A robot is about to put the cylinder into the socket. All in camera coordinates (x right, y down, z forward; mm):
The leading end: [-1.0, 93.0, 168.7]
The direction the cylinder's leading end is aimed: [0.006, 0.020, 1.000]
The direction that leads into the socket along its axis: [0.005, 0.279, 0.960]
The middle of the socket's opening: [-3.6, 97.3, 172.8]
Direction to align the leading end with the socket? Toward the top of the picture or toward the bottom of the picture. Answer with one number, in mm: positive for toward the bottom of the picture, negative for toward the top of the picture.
2.9

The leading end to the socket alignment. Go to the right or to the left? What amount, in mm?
Left, 2.6 mm

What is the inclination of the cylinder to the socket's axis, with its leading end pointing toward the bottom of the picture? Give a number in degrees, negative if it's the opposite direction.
-15
